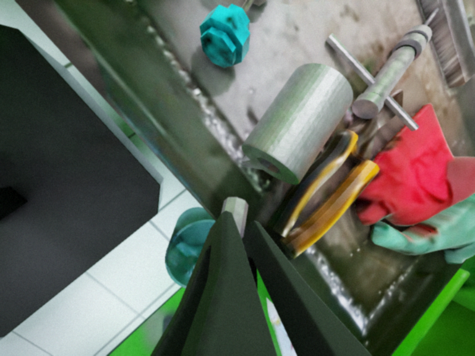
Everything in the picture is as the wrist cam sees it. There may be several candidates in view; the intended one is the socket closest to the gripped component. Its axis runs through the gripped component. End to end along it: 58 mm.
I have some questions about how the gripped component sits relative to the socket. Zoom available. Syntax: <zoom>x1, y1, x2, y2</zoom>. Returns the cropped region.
<zoom>190, 130, 300, 240</zoom>
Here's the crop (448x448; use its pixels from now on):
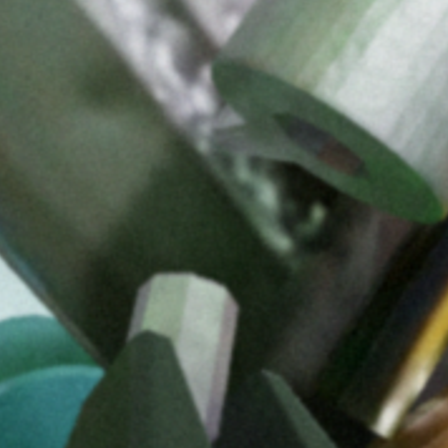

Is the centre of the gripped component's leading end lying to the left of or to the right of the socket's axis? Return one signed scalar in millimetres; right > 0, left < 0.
-3

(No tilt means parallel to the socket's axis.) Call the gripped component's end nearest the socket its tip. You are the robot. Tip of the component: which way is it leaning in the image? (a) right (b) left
b

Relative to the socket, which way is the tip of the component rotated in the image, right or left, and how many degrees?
Left, 22 degrees

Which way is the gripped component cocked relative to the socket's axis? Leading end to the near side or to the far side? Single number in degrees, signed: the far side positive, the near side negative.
26

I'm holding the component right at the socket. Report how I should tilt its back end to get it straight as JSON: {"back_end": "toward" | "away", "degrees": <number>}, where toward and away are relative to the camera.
{"back_end": "away", "degrees": 26}
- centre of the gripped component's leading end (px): (189, 292)
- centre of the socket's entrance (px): (321, 146)
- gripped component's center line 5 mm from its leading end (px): (182, 330)
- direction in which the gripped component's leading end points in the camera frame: [0.17, -0.84, 0.51]
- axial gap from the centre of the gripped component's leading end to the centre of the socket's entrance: 24 mm
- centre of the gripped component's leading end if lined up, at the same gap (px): (211, 307)
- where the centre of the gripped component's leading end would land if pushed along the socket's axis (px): (300, 131)
